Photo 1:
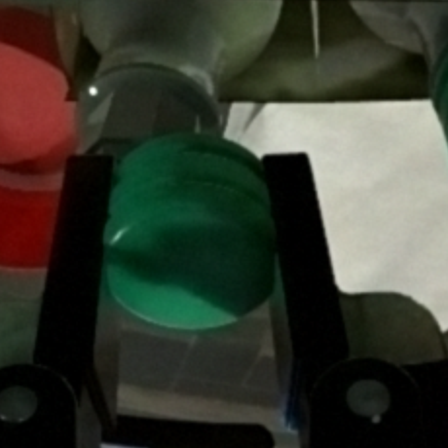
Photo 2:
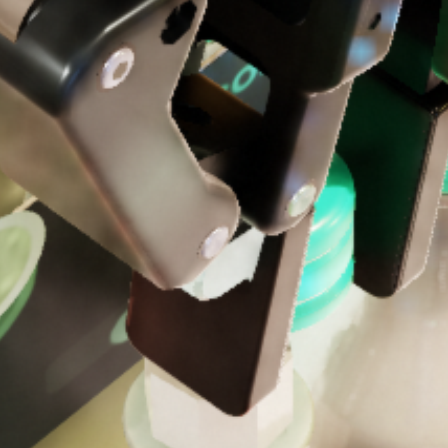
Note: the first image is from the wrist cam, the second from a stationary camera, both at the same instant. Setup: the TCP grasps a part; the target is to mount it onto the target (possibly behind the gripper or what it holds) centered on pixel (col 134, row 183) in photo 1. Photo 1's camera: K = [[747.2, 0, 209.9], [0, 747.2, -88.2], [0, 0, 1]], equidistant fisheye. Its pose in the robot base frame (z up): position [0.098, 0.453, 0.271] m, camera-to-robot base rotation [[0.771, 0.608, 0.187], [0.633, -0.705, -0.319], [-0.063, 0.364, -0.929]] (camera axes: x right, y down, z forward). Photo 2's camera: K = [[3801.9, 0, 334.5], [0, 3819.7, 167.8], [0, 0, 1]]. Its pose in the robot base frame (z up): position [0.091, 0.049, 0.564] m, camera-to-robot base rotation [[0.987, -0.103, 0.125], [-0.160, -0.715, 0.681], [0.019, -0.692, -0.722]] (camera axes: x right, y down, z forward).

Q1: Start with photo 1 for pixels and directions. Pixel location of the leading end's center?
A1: (192, 198)

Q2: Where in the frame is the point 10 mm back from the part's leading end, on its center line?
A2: (191, 242)

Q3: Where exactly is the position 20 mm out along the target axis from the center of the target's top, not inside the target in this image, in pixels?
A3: (113, 277)

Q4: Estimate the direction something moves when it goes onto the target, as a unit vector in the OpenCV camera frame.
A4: [0.06, -0.36, 0.93]

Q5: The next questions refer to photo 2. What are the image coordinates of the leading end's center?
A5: (257, 274)

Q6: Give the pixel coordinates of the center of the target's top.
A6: (217, 342)

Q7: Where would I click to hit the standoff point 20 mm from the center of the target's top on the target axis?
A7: (217, 239)

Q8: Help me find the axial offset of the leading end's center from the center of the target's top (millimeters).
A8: 4 mm

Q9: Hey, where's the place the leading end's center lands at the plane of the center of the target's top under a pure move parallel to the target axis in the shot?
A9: (257, 296)

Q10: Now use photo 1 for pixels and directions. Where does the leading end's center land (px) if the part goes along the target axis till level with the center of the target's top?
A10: (194, 179)

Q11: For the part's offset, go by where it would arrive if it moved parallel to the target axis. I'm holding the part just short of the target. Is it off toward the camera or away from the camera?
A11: It's off toward the camera.

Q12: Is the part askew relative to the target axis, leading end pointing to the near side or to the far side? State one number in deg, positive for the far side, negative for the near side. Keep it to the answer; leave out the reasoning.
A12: 4

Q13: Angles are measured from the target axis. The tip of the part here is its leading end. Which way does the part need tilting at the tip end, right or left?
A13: Right

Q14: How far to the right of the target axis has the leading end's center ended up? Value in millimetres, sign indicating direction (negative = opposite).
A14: 9

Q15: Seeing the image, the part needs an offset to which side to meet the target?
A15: The left

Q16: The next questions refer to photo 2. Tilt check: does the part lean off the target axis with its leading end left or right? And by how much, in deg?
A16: 0°

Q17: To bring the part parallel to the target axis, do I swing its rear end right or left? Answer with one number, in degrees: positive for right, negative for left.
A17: 0
